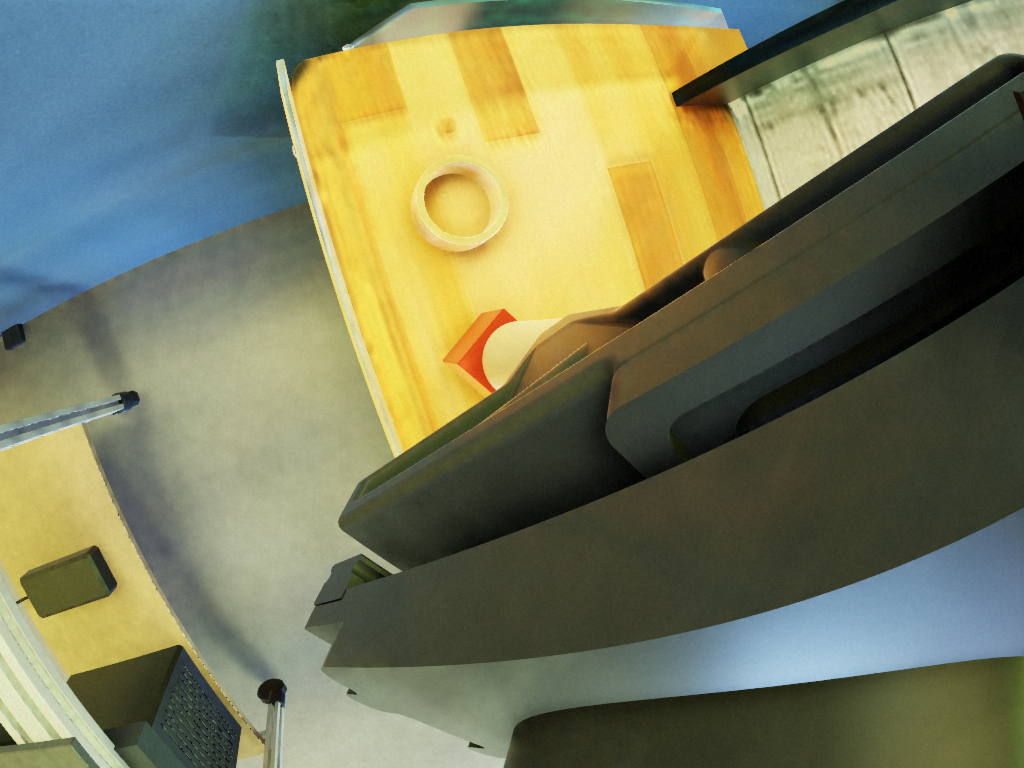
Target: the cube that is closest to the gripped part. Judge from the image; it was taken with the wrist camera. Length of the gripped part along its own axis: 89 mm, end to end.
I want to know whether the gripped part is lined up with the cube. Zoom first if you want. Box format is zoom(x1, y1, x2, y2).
zoom(440, 250, 670, 480)
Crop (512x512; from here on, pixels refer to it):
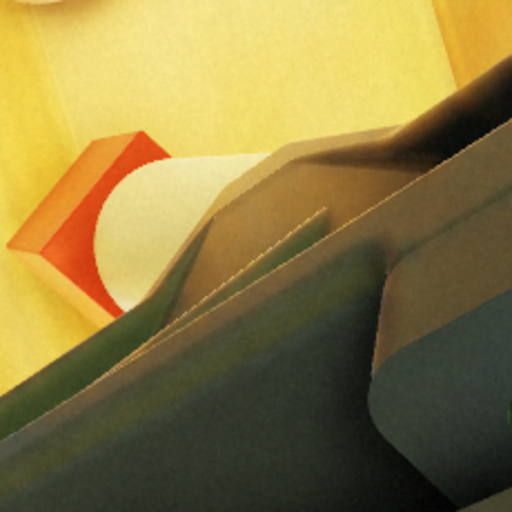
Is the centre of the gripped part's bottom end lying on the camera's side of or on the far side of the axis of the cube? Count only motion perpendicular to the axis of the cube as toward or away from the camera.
far side
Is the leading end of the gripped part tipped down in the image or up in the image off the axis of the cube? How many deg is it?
up, 1°
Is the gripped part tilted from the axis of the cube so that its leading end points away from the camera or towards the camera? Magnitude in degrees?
0°
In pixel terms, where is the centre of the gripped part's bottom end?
[173, 243]
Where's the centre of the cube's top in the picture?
[152, 244]
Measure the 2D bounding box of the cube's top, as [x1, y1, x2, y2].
[38, 126, 260, 360]
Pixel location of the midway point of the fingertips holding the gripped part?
[341, 248]
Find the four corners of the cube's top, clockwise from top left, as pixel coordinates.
[142, 126], [260, 235], [162, 360], [38, 254]
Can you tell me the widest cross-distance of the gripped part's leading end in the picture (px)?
169 px
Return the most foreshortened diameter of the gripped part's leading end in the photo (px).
157 px
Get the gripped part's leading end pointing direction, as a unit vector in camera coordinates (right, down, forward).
[-0.34, -0.09, 0.94]
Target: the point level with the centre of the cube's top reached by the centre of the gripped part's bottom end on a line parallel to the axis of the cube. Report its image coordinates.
[169, 243]
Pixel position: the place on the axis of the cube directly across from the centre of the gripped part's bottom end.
[157, 244]
